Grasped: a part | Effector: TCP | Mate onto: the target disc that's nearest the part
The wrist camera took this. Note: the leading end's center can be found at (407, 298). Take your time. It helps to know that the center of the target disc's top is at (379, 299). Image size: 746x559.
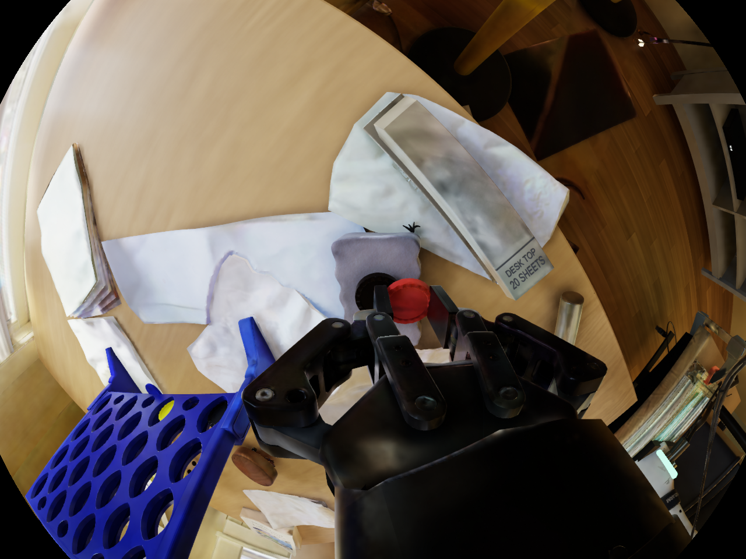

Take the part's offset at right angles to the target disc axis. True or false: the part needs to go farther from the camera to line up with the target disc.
True
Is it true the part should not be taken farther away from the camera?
No
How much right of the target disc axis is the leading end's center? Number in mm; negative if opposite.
17.6
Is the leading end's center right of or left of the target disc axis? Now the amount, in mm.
17.6 mm right
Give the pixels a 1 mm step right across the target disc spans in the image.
1.6
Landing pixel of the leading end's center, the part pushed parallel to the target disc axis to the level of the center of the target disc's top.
(406, 295)
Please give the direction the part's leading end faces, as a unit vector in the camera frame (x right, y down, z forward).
[-0.06, -0.55, 0.83]
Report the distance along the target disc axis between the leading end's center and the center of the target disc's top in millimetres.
5.2 mm
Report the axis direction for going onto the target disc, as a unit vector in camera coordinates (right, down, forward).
[0.04, -0.39, 0.92]
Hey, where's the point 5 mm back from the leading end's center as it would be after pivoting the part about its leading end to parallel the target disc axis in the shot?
(408, 302)
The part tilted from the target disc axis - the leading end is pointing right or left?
left
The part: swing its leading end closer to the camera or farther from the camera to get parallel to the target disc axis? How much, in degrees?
11 deg farther
